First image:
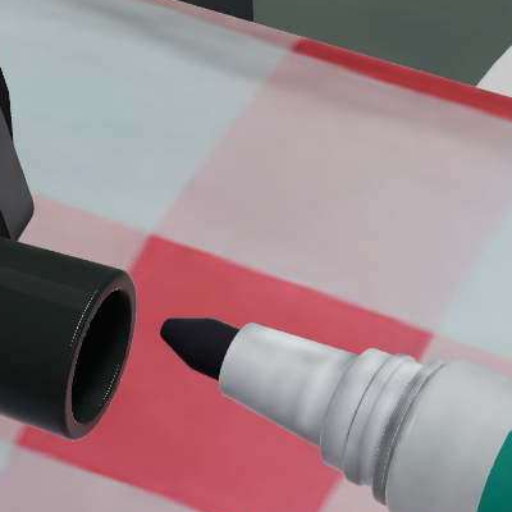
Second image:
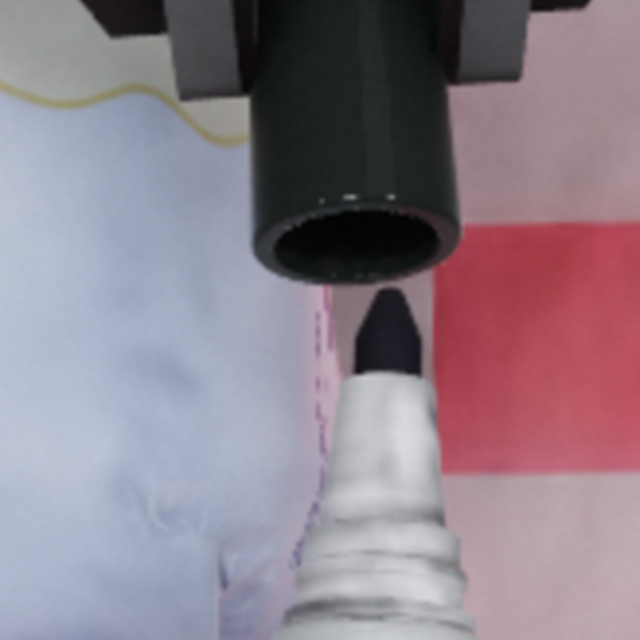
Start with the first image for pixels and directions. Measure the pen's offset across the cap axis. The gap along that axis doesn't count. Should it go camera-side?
No.

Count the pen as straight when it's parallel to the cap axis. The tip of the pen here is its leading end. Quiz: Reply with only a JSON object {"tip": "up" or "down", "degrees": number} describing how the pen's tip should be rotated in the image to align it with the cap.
{"tip": "down", "degrees": 5}

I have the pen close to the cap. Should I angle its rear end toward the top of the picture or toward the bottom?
Top

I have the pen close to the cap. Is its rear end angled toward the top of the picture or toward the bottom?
Bottom

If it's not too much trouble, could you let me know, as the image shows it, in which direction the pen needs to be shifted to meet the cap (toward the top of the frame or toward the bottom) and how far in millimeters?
Toward the bottom of the frame, 4.3 mm
